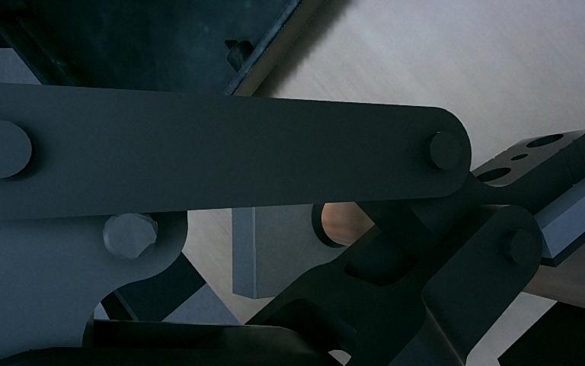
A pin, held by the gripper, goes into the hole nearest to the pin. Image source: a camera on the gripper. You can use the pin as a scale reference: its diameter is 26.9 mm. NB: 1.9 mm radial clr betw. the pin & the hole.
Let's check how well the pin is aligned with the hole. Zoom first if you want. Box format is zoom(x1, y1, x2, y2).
zoom(300, 170, 410, 280)
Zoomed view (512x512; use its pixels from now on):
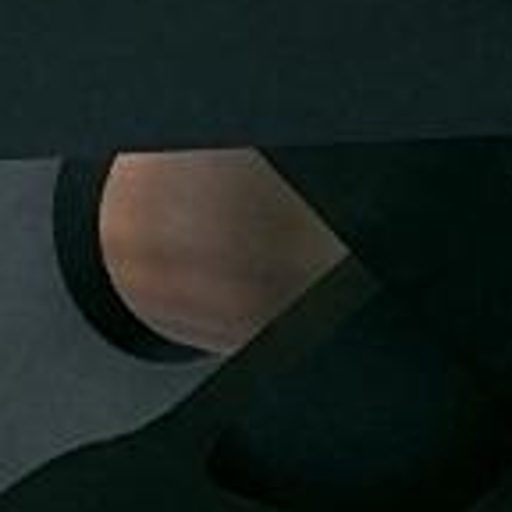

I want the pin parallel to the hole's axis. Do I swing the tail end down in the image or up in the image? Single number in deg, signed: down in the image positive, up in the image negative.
-6

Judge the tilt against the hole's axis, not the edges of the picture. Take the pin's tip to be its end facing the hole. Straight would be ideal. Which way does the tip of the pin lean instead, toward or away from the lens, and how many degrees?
Away from the lens, 12°

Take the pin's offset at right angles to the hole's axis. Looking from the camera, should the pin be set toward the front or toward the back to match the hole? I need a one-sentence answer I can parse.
It should be set toward the front.
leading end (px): (205, 221)
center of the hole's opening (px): (166, 224)
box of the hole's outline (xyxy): [52, 87, 272, 363]
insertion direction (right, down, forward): [-0.51, 0.14, 0.85]
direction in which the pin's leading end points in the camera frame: [-0.33, 0.03, 0.94]
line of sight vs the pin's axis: 28°
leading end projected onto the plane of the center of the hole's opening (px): (178, 224)
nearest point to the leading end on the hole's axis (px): (193, 221)
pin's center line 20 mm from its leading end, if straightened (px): (331, 208)
